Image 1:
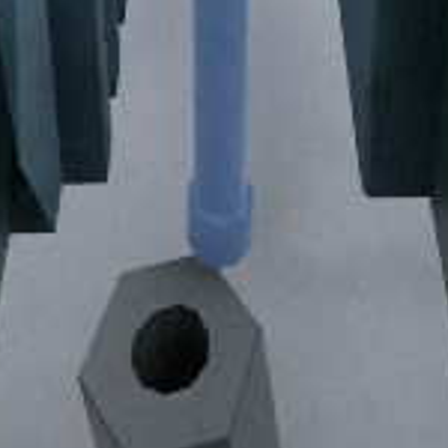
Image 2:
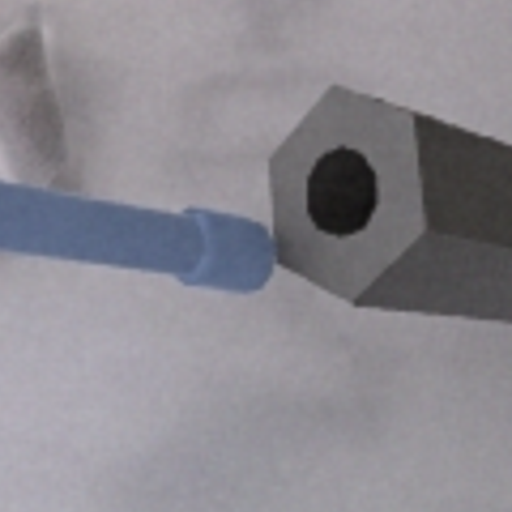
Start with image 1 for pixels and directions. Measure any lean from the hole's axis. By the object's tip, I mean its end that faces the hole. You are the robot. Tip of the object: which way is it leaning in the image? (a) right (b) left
b
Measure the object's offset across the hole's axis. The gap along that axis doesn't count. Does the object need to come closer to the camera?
Yes.
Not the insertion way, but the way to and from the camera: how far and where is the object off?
8 mm too far from the camera
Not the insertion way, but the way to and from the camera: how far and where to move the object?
8 mm closer to the camera
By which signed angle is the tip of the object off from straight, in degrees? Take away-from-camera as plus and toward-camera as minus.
+1.8°
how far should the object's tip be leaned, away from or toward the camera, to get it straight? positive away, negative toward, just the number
-1.8°
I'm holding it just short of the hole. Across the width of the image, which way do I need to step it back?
To the left.
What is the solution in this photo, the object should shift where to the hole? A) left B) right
A
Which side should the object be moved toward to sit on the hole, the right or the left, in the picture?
left
